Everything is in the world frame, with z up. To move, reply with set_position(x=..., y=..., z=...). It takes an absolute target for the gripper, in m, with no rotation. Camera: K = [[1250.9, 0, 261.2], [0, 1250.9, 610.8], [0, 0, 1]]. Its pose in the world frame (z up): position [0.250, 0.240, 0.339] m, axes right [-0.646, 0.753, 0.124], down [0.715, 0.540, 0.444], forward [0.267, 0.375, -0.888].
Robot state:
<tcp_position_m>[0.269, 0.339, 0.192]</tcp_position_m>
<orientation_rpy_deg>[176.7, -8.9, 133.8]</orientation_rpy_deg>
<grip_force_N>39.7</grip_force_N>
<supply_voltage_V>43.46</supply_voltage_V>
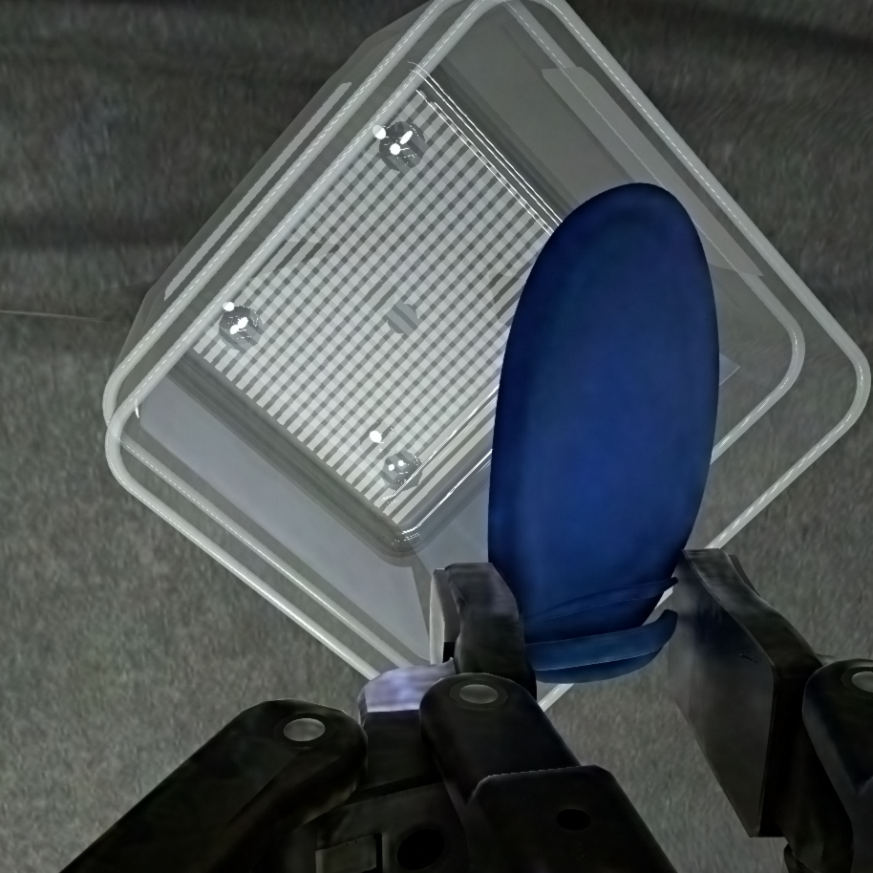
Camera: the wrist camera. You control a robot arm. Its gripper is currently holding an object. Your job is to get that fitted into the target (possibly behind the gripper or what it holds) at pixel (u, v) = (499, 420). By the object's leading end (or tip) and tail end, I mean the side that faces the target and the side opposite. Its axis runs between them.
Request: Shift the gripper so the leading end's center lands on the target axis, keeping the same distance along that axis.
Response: set_position(x=0.277, y=0.348, z=0.192)
